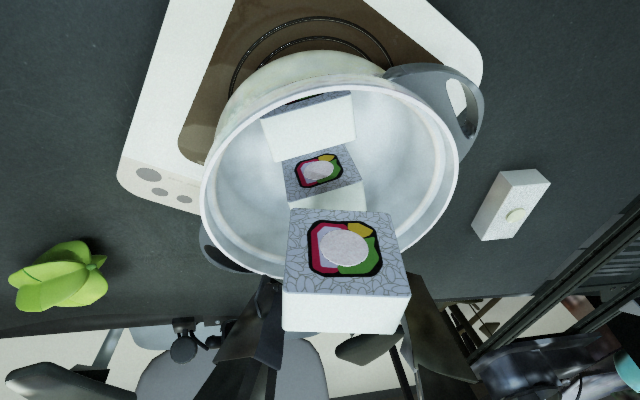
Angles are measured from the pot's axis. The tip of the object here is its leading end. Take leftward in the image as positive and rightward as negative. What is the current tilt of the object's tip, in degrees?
-8°
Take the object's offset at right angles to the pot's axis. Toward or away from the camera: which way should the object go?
Away from the camera
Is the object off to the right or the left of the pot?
It's off to the left.
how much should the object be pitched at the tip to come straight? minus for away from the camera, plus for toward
+6°
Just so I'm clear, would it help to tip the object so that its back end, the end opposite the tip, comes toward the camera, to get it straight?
No
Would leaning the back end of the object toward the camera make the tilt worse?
Yes
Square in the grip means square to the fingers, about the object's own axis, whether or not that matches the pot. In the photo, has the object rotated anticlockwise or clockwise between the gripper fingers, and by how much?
It has rotated 16° clockwise between the fingers.
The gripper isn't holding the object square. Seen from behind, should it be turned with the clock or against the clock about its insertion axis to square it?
It should be turned against the clock.
